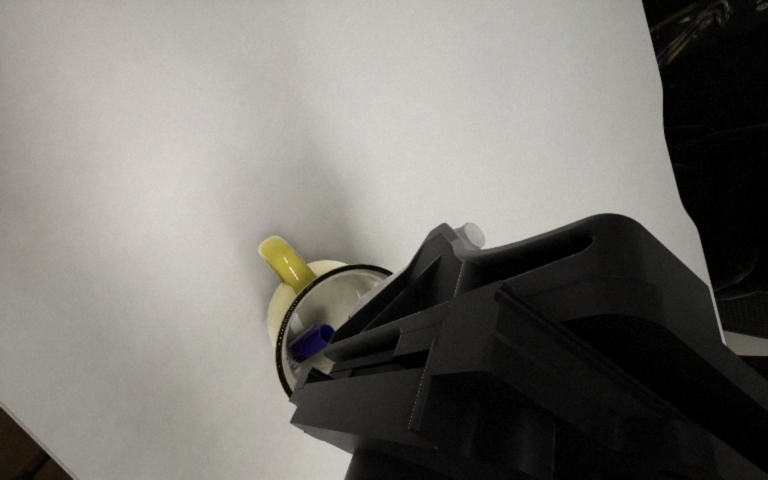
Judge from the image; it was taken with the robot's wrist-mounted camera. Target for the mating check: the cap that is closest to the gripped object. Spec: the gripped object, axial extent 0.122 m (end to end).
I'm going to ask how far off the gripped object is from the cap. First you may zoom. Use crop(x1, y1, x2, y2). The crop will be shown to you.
crop(290, 290, 390, 390)
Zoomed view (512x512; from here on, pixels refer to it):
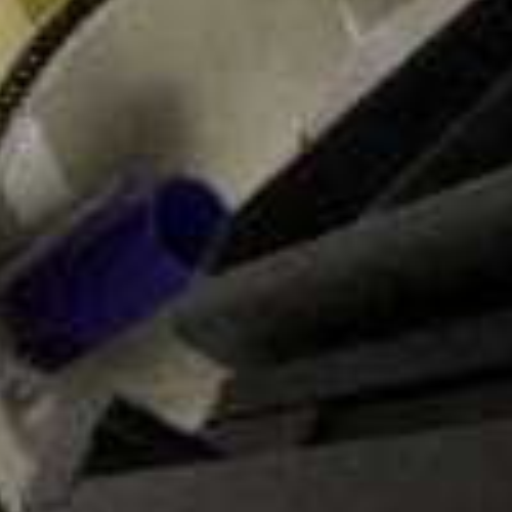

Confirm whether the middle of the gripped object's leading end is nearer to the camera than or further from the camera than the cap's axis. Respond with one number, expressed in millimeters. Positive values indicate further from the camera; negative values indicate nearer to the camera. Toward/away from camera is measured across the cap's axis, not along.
3

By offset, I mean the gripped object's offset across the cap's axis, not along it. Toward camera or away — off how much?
3 mm away from the camera.

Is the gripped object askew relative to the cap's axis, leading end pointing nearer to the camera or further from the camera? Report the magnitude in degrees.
Hard to tell from this view: probably between 5° further and 38° further. A closer look or another angle would help.
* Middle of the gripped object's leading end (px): (304, 150)
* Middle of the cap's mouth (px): (193, 226)
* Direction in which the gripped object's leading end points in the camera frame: [-0.53, 0.48, 0.70]
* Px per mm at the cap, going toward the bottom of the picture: 7.1
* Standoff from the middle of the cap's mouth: 23 mm
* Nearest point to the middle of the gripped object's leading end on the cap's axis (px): (292, 158)
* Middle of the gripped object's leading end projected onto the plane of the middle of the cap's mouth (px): (205, 218)
